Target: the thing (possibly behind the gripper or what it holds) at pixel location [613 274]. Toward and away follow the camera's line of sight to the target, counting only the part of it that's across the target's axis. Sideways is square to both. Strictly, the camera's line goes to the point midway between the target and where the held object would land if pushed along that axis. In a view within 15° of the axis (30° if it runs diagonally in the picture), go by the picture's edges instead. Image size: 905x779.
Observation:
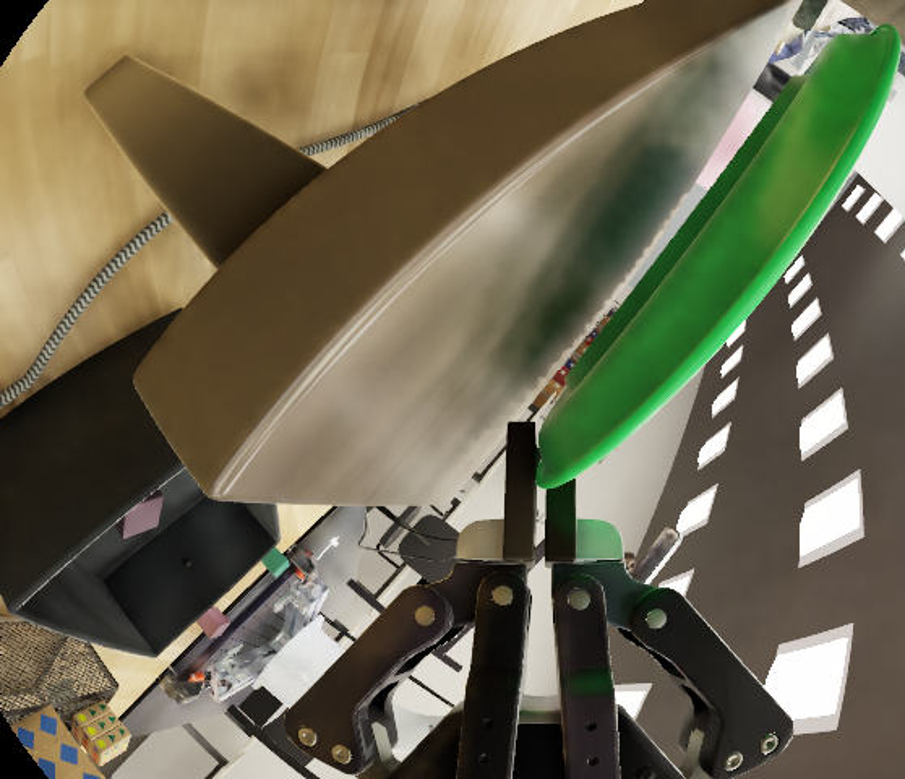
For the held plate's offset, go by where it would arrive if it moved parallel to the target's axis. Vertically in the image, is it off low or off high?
High
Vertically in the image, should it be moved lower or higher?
Lower
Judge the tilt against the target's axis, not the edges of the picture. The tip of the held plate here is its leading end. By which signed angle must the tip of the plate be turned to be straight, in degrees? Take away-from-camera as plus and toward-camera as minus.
+2°
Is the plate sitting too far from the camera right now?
No
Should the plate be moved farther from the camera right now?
Yes
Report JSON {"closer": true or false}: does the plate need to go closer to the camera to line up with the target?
{"closer": false}
